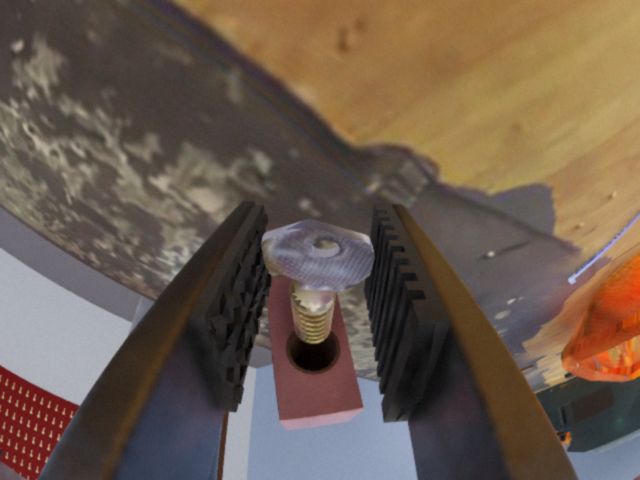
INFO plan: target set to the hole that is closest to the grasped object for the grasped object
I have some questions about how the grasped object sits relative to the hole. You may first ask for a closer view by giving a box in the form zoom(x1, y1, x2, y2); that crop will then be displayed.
zoom(190, 210, 390, 410)
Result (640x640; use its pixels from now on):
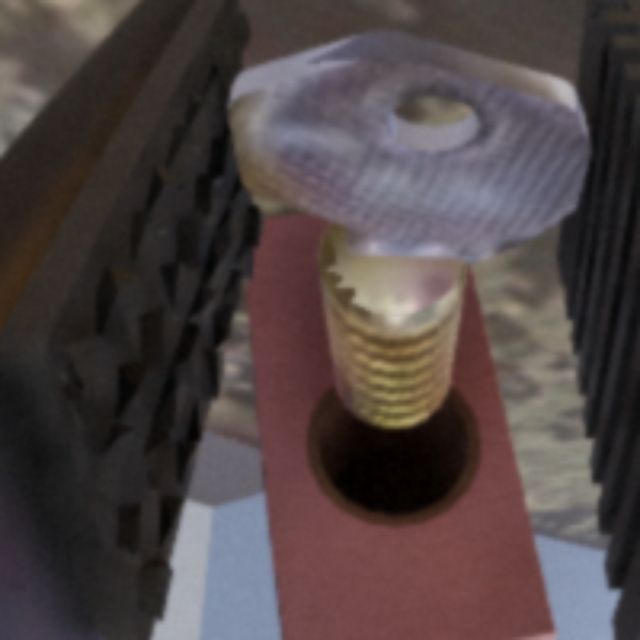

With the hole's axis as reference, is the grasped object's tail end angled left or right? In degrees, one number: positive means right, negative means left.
-1

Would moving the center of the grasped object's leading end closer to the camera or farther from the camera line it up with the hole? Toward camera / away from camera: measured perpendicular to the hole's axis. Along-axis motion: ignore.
closer

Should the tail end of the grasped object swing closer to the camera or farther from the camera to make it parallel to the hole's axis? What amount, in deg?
3° farther

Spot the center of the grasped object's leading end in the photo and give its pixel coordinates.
[392, 378]

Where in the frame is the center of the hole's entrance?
[393, 442]

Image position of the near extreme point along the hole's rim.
[389, 515]

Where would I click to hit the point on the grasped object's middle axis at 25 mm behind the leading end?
[392, 272]

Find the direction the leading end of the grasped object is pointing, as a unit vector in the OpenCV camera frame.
[-0.02, 0.61, 0.79]

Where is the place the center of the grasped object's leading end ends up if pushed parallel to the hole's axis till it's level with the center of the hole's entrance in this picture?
[391, 388]
